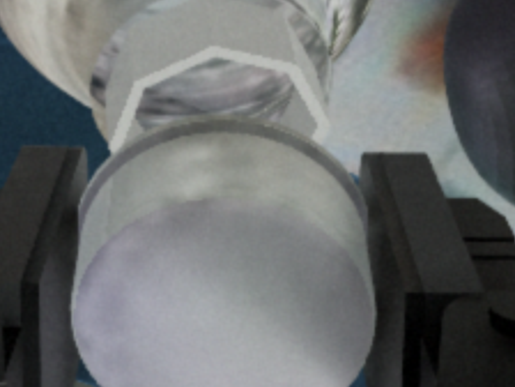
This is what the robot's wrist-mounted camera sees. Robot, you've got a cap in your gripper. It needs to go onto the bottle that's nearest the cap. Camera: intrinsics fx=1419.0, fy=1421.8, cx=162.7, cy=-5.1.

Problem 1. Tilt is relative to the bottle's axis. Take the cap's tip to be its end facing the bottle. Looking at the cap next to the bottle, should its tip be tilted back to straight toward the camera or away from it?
Its tip should be tilted back toward the camera.
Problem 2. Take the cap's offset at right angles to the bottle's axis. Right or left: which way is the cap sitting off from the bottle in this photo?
left
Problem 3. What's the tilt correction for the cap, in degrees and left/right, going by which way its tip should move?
6° left
